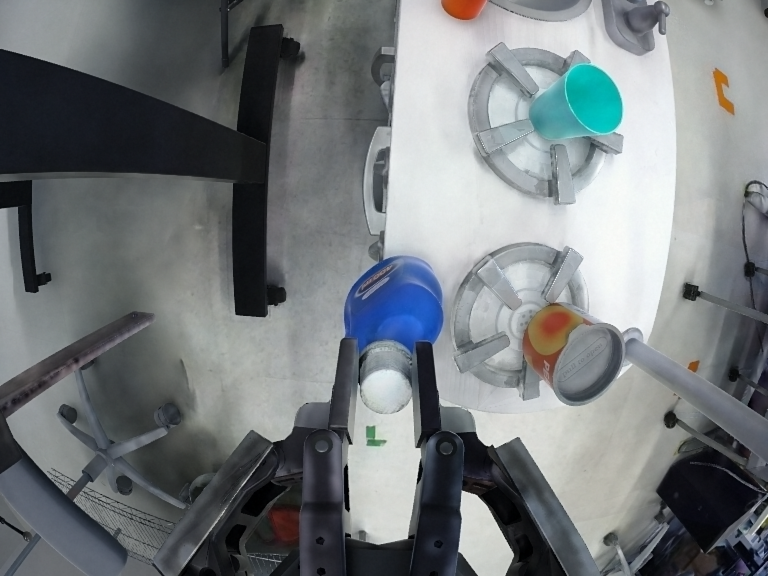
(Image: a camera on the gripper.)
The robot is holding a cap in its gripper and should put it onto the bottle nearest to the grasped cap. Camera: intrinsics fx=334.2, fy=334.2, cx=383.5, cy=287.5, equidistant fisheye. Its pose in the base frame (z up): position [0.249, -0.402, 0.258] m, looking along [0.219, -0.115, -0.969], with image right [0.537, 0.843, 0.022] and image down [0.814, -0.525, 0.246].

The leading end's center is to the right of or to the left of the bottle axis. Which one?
Left
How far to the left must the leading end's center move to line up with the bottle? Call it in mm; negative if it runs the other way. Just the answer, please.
-5.0
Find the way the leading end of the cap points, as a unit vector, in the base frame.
[0.06, -0.02, -1.00]
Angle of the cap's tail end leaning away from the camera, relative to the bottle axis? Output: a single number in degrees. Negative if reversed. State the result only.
-4
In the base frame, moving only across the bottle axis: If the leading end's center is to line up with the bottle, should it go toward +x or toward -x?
+x
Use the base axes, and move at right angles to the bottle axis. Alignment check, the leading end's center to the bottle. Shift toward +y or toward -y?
+y
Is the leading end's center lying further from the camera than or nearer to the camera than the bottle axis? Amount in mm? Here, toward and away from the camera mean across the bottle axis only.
Nearer, 0.7 mm
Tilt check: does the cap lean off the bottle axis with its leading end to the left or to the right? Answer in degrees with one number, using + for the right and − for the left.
1
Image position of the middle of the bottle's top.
[394, 347]
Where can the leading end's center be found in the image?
[385, 366]
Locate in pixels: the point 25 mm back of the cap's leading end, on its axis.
[386, 393]
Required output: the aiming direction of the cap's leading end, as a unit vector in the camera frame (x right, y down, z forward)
[0.00, -0.18, 0.98]
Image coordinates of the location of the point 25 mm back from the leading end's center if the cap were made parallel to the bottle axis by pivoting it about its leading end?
[387, 397]
